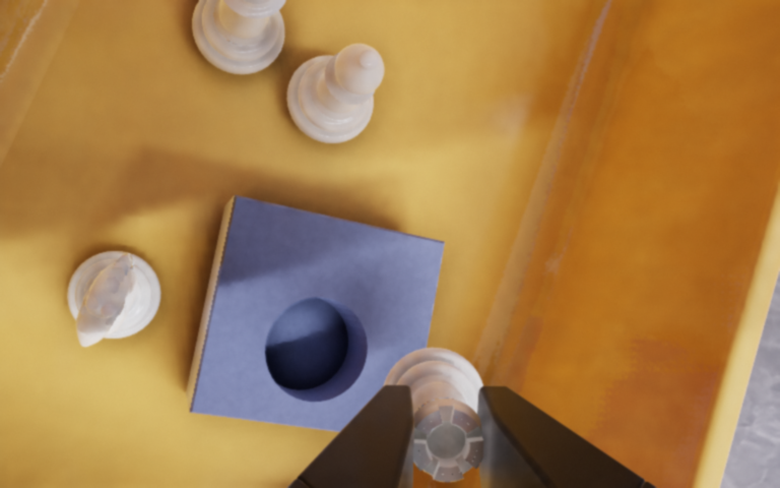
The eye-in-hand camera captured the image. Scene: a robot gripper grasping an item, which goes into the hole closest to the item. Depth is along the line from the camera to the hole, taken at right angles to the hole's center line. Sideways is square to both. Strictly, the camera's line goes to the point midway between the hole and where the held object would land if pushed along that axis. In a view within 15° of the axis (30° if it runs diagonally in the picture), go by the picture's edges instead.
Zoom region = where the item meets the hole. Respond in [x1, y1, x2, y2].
[220, 78, 630, 488]
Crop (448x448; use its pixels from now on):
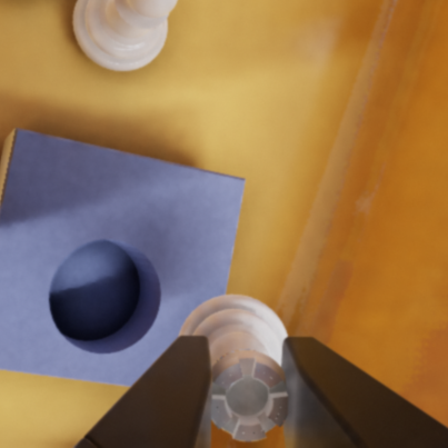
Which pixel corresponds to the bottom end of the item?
(232, 348)
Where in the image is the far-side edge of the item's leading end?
(281, 373)
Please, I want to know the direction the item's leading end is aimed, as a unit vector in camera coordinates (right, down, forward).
[-0.02, -0.03, 1.00]
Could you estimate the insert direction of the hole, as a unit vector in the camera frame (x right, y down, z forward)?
[-0.30, 0.05, 0.95]
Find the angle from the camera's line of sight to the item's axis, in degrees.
14
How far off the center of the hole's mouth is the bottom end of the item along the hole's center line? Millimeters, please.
Hard to tell when looking along the axis: probably 16 to 32 mm. A side view would help.
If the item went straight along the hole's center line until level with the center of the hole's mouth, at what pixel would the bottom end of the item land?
(192, 330)
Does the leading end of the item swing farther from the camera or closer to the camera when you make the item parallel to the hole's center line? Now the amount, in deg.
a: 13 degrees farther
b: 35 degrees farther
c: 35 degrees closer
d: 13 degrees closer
d
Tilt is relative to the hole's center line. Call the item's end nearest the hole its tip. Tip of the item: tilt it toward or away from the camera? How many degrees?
Toward, 13°
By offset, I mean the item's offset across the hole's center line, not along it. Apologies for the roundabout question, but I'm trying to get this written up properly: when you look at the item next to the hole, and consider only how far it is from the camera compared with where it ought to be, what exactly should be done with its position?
Move it closer to the camera
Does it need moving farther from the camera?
No.
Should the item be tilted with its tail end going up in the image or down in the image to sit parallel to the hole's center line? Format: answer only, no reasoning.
up
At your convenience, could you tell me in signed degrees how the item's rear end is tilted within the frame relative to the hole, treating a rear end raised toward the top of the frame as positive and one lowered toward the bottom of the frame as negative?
-11°
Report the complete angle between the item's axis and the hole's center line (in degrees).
17
